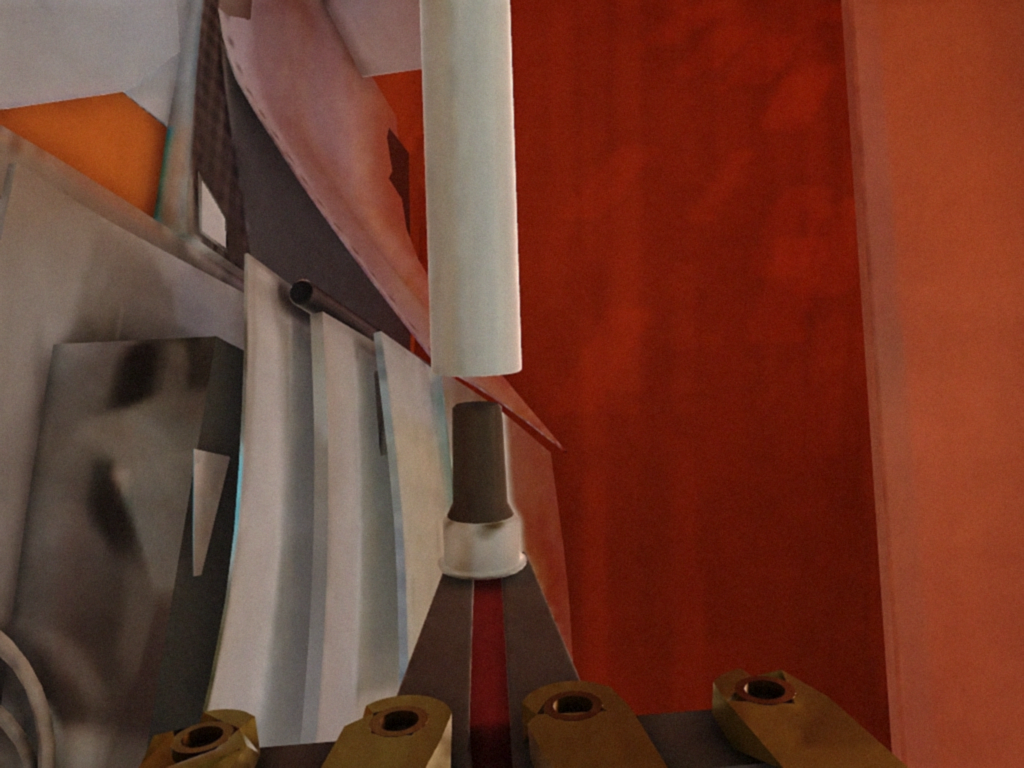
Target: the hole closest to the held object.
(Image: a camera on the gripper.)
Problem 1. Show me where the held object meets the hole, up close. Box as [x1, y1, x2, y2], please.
[340, 310, 600, 570]
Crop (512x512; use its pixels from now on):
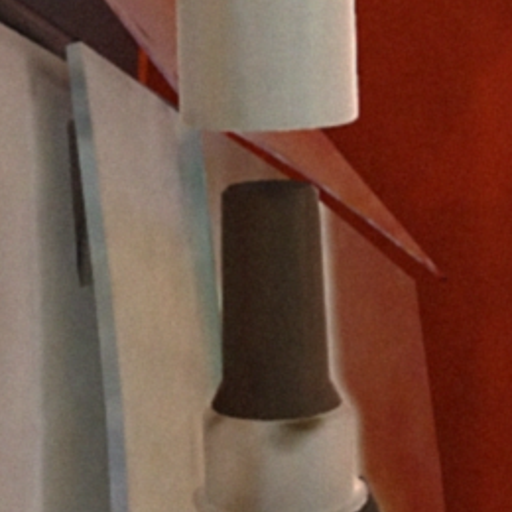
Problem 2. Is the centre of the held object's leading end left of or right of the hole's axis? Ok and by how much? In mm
left, 0.2 mm
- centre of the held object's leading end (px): (269, 185)
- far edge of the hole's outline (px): (268, 112)
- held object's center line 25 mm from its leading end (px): (279, 474)
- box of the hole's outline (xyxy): [192, 112, 346, 129]
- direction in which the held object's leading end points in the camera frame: [-0.03, -0.99, -0.12]
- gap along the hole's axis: 5.3 mm
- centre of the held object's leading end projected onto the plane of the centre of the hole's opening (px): (266, 122)
